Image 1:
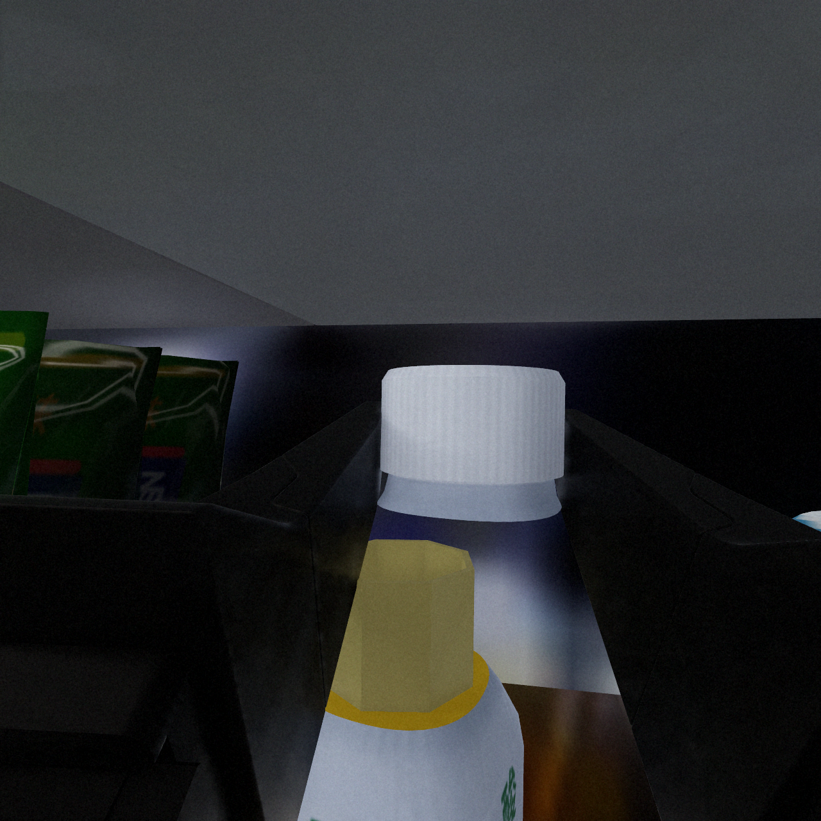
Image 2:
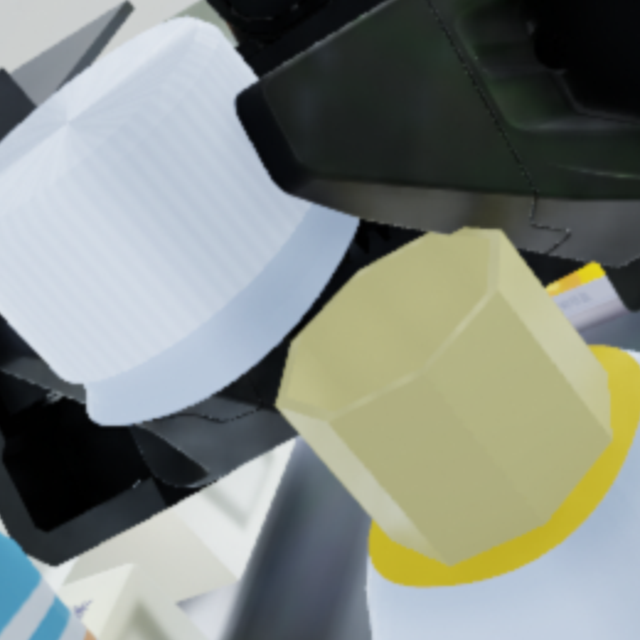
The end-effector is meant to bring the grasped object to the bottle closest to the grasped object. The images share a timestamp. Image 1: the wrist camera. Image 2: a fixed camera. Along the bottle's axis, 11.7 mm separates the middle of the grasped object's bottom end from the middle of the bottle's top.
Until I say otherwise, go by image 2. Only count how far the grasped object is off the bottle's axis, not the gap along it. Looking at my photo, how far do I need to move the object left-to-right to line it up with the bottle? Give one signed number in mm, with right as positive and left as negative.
+13 mm

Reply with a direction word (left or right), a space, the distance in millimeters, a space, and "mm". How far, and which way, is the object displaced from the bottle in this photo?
left 13 mm

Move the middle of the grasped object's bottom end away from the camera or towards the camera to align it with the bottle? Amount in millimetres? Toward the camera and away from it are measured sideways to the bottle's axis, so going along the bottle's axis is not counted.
6 mm towards

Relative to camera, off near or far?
Far
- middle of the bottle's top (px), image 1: (400, 558)
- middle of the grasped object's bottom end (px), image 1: (469, 501)
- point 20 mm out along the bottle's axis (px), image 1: (401, 460)
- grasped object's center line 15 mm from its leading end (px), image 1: (470, 428)
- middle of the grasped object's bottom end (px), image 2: (223, 300)
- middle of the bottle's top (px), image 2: (387, 318)
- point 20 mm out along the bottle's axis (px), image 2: (279, 184)
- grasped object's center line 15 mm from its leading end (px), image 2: (137, 202)
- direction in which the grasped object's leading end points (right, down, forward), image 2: [0.59, 0.73, 0.34]
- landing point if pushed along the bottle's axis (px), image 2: (285, 374)
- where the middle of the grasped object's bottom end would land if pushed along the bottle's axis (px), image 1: (468, 558)

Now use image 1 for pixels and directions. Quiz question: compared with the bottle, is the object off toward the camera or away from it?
Away from it

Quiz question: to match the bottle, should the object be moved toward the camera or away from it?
Toward it
